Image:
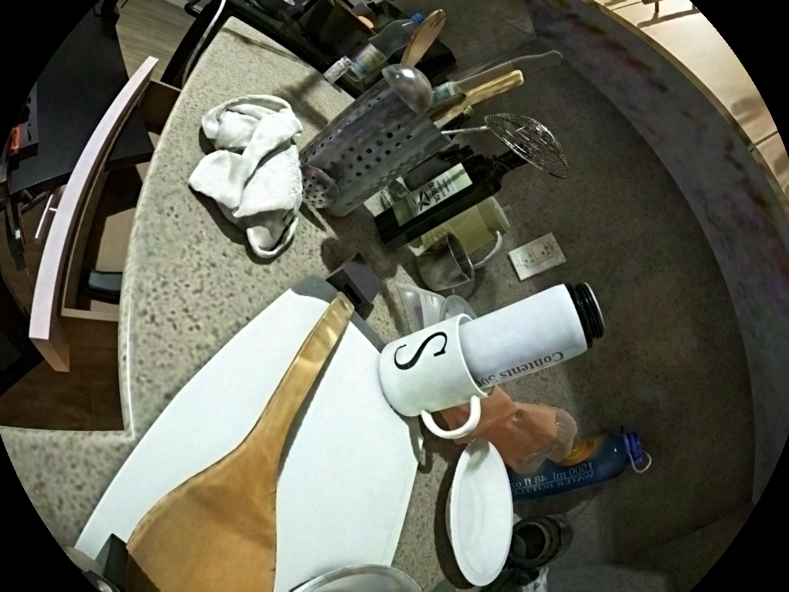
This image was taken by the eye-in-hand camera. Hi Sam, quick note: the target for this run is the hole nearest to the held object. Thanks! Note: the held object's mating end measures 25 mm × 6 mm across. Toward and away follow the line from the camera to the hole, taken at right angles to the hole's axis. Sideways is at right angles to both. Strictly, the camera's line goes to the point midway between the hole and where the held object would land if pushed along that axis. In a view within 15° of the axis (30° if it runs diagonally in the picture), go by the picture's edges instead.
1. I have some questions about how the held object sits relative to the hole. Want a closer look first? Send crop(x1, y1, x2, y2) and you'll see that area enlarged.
crop(280, 260, 380, 360)
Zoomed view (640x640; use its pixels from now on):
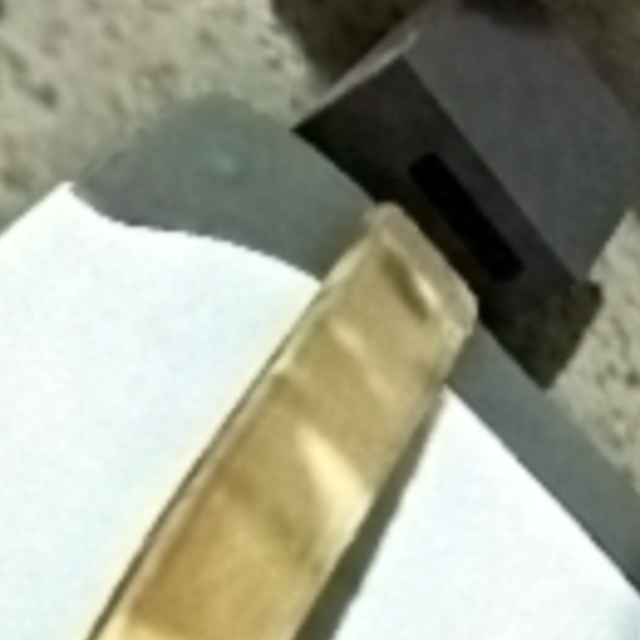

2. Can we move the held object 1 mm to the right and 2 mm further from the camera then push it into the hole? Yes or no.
No. That move goes the wrong way. Swing the held object's back end 3° to the left and 15° further from the camera, pivoting on its leading end. Roll it 2° clockwise, as seen from its back end. Shift the held object 1 mm to the right and 2 mm nearer to the camera. Then push it straight in.

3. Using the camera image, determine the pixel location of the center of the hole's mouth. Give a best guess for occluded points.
(466, 218)

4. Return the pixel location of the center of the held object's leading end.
(425, 258)

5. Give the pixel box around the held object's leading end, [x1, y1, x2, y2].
[374, 201, 475, 313]

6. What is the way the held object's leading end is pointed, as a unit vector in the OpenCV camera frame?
[0.07, -0.36, 0.93]

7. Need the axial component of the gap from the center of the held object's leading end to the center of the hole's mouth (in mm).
13

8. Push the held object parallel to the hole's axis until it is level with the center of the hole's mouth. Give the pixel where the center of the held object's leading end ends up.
(455, 220)

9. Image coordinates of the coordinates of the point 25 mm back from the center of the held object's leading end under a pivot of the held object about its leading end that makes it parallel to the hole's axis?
(361, 339)
